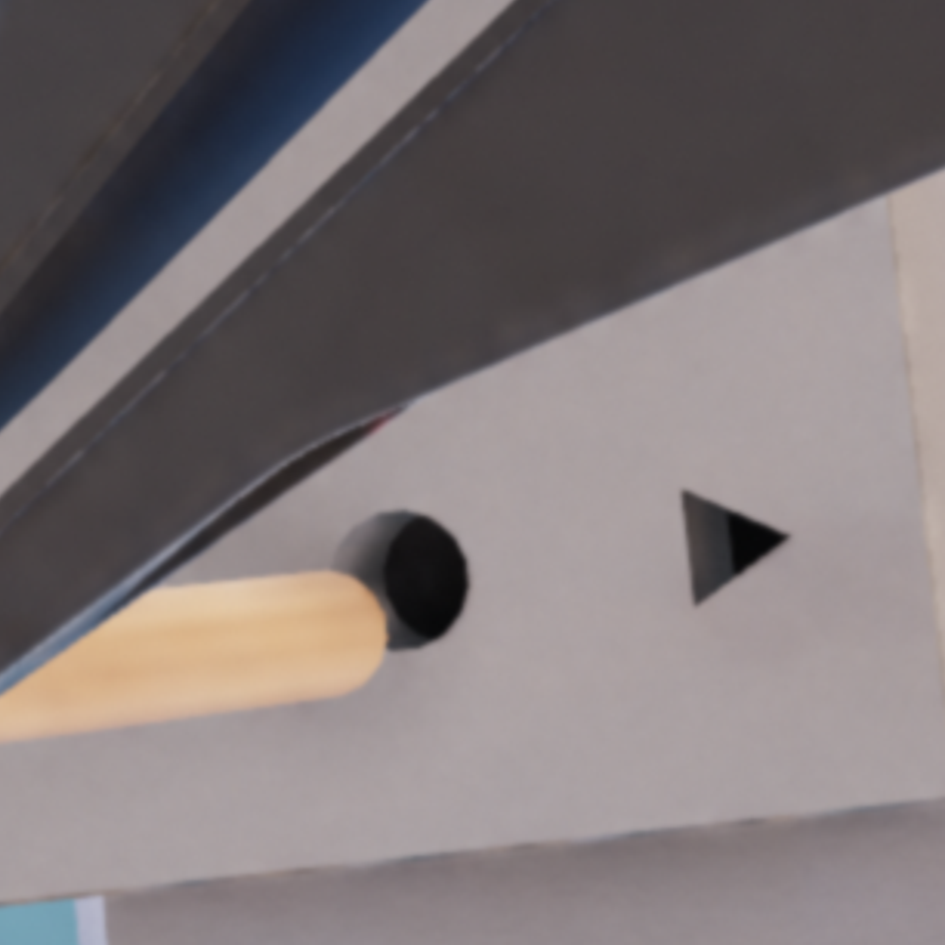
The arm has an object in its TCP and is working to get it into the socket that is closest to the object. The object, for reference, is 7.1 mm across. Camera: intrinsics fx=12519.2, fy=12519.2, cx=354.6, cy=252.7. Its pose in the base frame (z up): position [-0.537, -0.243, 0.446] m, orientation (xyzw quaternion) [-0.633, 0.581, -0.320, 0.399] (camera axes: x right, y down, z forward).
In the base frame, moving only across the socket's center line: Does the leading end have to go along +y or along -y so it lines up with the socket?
-y
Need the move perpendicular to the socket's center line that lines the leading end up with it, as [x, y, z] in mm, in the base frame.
[1.4, -2.2, 2.4]
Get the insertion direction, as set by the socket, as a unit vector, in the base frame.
[0.87, 0.00, -0.49]
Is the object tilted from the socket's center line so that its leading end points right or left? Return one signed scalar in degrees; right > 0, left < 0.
0
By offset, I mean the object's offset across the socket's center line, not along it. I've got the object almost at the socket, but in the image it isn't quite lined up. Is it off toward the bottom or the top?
bottom
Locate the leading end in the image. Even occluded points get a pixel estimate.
x=325, y=634
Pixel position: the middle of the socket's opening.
x=399, y=580
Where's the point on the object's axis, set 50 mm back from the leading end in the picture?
x=197, y=650
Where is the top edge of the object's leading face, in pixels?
x=325, y=569
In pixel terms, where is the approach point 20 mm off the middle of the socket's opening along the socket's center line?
x=352, y=585
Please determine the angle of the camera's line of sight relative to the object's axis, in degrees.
8 degrees
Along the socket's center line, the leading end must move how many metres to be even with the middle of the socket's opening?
Hard to tell from nearly end-on: probably 0.0000 to 0.0370 m. A side view would settle it.
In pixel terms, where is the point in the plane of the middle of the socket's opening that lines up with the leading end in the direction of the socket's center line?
x=360, y=629
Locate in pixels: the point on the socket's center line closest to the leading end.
x=364, y=584
